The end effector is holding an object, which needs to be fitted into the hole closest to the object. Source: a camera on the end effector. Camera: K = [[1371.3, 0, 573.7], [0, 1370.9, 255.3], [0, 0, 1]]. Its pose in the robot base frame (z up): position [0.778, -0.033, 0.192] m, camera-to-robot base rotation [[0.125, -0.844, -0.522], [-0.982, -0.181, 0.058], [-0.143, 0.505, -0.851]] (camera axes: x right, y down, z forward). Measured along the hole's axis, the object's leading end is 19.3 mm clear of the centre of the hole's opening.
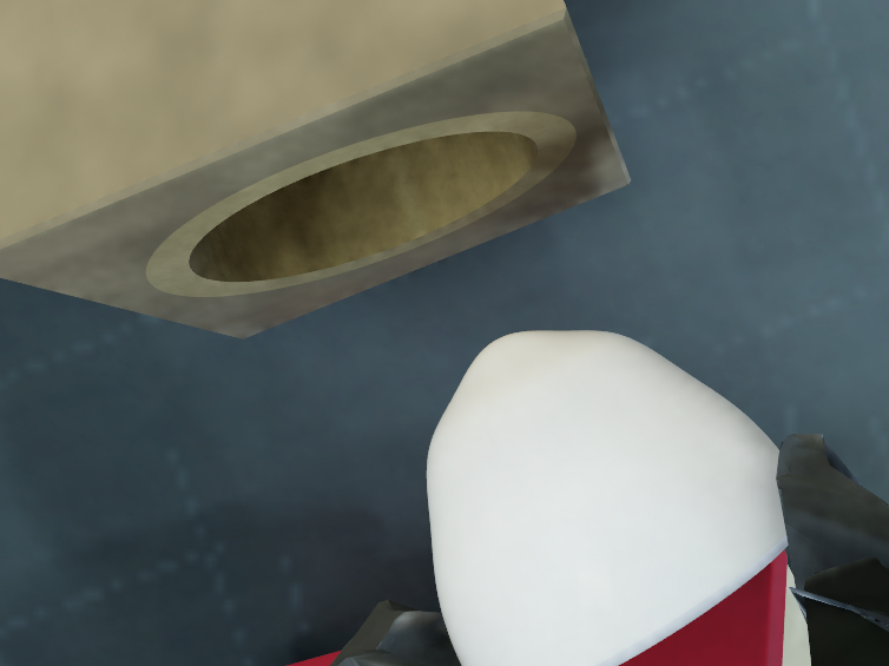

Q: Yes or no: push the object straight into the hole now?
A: No. Tilt the object's back end 10° left and 5° closer to the camera, pivoting on its leading end. Move the object 7.9 mm left and 6.2 mm farther from the camera. Then slide it straight in.
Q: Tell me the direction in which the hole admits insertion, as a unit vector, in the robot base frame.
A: [0.63, 0.52, -0.57]
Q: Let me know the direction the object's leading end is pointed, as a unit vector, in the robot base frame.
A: [0.62, 0.66, -0.42]
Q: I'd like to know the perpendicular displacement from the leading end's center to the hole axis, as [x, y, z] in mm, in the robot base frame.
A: [-7.0, 7.1, -1.3]
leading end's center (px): (494, 340)
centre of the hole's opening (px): (368, 211)
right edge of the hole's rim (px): (538, 151)
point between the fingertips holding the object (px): (626, 540)
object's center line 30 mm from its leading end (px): (643, 591)
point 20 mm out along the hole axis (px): (429, 380)
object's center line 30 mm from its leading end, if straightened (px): (597, 618)
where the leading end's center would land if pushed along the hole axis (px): (432, 172)
